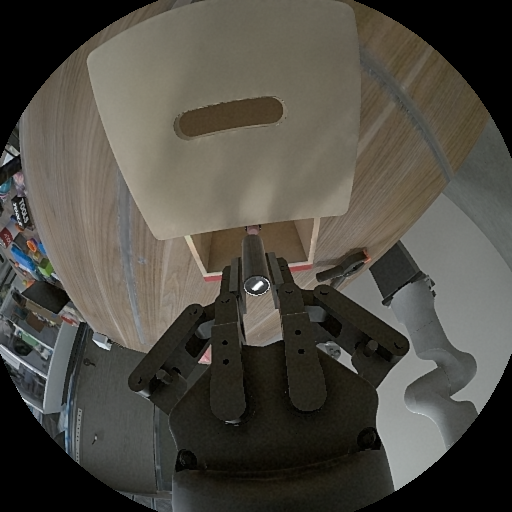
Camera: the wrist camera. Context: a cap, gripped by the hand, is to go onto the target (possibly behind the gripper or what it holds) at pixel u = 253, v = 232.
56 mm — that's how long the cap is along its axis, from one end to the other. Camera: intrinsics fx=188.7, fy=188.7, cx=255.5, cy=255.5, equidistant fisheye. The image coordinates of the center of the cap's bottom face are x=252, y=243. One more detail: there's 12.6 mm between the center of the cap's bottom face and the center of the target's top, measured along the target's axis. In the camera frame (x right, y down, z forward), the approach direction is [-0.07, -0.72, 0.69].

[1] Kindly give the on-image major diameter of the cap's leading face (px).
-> 21 px
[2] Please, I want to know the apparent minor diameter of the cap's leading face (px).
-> 18 px
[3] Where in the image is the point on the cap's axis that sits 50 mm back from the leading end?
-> x=256, y=280
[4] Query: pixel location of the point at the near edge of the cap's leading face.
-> x=251, y=234
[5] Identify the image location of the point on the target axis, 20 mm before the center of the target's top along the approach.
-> x=254, y=247
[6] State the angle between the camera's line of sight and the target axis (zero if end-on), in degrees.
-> 39°
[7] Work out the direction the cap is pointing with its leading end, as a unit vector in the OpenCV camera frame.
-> [-0.07, -0.54, 0.84]
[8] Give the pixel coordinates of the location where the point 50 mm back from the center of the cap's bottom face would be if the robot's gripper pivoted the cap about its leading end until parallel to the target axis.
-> x=256, y=291
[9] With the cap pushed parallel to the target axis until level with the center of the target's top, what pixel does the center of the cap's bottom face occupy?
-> x=251, y=234
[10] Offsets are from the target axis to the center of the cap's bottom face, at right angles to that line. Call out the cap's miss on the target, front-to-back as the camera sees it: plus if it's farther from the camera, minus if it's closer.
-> +2.4 mm
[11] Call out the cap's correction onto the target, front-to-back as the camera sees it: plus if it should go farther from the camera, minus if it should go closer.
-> -2.4 mm
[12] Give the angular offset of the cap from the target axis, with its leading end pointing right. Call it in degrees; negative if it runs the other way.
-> -1
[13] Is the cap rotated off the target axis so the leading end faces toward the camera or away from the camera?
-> Away
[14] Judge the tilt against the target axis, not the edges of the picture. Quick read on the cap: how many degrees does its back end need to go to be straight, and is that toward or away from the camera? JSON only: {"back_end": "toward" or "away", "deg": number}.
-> {"back_end": "away", "deg": 14}
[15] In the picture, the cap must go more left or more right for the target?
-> More right
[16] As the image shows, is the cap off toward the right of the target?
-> No
